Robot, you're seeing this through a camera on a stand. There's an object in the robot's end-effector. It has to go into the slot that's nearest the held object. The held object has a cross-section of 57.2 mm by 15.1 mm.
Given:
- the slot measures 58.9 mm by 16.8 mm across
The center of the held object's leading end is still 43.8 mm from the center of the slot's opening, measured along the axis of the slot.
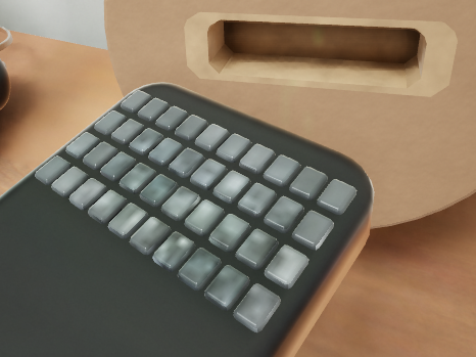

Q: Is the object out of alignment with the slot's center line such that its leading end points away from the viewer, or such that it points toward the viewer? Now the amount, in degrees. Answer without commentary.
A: 21° toward
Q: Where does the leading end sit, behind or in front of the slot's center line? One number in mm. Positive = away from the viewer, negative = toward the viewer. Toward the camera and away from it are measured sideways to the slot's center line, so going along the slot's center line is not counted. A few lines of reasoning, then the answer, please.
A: Leading end at (256, 133), slot at (309, 53)
Gap along the axis ≈ 43.8 mm
Pushed straight in, it lands at (289, 55)
Its miss has a component of 9.1 px away from the viewer
Scale that way ≈ 3.36 px/mm
Offset = 9.1 / 3.36 = 2.7 mm
Answer: 2.7
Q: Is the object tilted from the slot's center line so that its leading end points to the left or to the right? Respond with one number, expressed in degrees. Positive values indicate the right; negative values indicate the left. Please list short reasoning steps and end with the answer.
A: Leading end at (256, 133)
50 mm back along its center line: (71, 330)
If it were straight, that would be at (170, 338)
The difference has a component of 109.3 px to the left
At about 7.15 px/mm, that's 109.3 / 7.15 = 15.3 mm
Its back end leans asin(15.3 / 50) = 18° that way, so its leading end points to the right
Answer: 18
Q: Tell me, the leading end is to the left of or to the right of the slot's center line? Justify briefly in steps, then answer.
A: Leading end at (256, 133), slot at (309, 53)
Gap along the axis ≈ 43.8 mm
Pushed straight in, it lands at (289, 55)
Its miss has a component of 18.0 px to the left
Scale that way ≈ 3.62 px/mm
Offset = 18.0 / 3.62 = 5.0 mm
Answer: Left
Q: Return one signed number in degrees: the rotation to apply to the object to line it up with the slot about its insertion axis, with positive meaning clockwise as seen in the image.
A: -2
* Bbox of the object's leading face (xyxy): [164, 75, 371, 204]
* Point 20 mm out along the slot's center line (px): (299, 83)
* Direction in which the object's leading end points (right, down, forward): [0.62, -0.58, 0.52]
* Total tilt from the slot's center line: 27°
